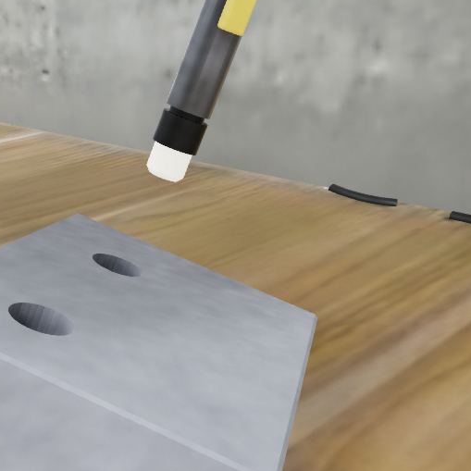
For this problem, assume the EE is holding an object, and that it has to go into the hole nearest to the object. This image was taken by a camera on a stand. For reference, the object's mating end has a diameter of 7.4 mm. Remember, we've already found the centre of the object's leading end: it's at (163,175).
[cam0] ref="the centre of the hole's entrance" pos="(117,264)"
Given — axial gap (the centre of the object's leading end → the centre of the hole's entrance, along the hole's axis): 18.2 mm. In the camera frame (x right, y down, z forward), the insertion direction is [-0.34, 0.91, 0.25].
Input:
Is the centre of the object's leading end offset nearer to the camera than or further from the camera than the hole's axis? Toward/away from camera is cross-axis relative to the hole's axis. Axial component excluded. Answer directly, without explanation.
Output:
Nearer
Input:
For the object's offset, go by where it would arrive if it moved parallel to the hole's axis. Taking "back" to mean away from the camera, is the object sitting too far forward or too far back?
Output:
too far forward
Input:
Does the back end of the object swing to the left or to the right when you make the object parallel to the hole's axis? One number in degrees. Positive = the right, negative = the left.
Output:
-1
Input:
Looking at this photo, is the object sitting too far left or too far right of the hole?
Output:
It's sitting too far right.
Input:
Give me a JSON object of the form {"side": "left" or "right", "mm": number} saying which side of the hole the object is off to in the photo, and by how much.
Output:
{"side": "right", "mm": 2}
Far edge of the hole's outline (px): (120,257)
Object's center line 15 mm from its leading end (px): (197,86)
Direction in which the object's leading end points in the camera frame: [-0.35, 0.91, 0.23]
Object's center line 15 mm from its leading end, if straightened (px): (196,85)
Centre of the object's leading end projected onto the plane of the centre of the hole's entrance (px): (125,278)
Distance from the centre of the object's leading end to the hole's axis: 0.006 m
